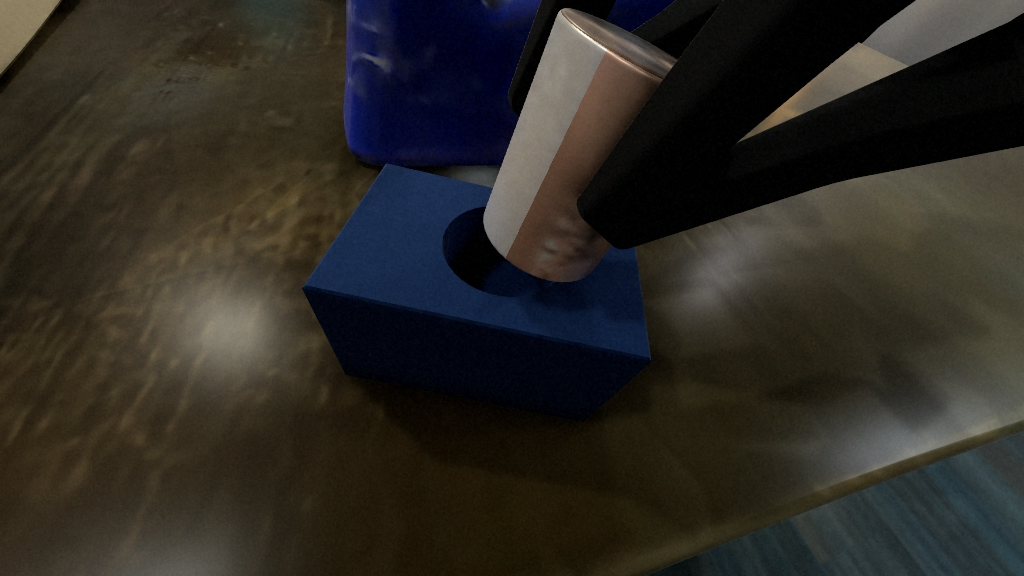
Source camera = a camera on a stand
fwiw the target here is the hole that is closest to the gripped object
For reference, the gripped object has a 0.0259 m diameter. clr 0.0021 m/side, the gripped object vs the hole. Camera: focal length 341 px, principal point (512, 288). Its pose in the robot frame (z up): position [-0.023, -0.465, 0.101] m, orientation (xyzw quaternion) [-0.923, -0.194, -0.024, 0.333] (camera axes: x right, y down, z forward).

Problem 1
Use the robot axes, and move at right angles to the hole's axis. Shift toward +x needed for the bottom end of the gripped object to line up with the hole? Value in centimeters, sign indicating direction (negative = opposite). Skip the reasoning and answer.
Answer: -0.77
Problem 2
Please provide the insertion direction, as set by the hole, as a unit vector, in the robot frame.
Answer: [0.00, 0.00, -1.00]
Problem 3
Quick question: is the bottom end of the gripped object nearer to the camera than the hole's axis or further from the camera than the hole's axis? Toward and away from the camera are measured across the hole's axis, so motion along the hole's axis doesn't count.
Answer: Nearer
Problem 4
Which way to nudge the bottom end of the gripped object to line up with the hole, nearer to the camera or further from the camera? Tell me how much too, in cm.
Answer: 0.42 cm further
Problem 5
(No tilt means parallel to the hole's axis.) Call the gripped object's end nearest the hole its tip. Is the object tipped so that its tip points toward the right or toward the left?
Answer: Its tip points toward the left.
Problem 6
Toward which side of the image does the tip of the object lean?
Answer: Left
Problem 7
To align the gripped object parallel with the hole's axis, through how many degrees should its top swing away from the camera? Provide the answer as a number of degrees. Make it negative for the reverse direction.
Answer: -5.9
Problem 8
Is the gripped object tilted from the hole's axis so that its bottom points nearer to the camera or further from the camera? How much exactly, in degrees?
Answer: 5.9° nearer
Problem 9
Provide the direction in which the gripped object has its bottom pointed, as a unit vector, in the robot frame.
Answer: [-0.14, -0.12, -0.98]
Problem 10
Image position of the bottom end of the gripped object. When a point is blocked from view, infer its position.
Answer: (540, 236)
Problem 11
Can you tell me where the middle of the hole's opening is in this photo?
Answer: (505, 246)
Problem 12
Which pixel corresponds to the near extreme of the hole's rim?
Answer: (490, 293)
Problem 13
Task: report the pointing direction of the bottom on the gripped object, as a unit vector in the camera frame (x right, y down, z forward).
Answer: [-0.35, 0.63, 0.70]
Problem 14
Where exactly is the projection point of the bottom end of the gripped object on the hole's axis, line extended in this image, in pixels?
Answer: (512, 215)
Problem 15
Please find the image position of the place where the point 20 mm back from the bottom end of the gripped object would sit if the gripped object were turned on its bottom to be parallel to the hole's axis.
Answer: (569, 150)
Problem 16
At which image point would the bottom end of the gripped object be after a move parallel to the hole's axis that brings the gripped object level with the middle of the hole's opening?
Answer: (530, 266)
